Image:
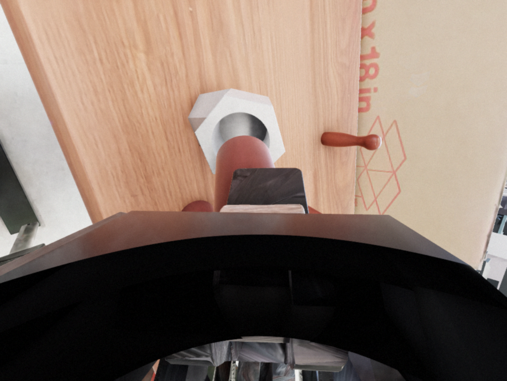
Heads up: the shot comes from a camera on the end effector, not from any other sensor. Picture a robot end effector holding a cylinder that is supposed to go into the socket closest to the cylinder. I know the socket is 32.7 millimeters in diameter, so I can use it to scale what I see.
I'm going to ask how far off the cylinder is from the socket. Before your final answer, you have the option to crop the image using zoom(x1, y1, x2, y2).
zoom(180, 80, 320, 220)
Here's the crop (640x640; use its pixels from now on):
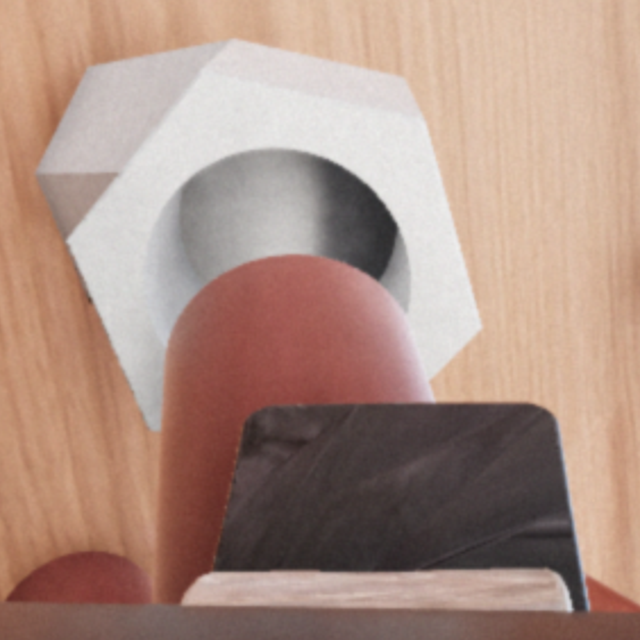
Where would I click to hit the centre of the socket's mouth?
[277, 286]
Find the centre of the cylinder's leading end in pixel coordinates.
[291, 370]
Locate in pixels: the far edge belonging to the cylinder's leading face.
[274, 472]
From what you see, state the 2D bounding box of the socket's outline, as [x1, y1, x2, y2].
[144, 148, 411, 410]
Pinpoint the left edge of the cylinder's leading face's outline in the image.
[164, 359]
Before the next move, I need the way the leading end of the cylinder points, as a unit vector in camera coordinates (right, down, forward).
[-0.10, -0.60, 0.79]
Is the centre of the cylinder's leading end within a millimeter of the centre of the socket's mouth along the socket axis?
no
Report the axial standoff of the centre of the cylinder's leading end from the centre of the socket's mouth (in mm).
20.3
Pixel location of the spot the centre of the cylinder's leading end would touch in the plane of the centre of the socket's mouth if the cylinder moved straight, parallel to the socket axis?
[297, 313]
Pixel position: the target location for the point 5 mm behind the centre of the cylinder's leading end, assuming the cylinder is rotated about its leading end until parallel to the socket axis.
[290, 387]
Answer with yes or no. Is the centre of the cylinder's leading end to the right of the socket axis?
yes
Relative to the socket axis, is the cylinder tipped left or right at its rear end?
right
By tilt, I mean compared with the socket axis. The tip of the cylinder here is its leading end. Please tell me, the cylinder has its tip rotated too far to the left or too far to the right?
Too far to the left.
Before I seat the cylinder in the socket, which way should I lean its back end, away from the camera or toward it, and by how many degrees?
Toward the camera, by 9 degrees.
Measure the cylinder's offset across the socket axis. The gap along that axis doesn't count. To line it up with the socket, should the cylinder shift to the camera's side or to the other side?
the camera's side
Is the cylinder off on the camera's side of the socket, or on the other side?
the other side
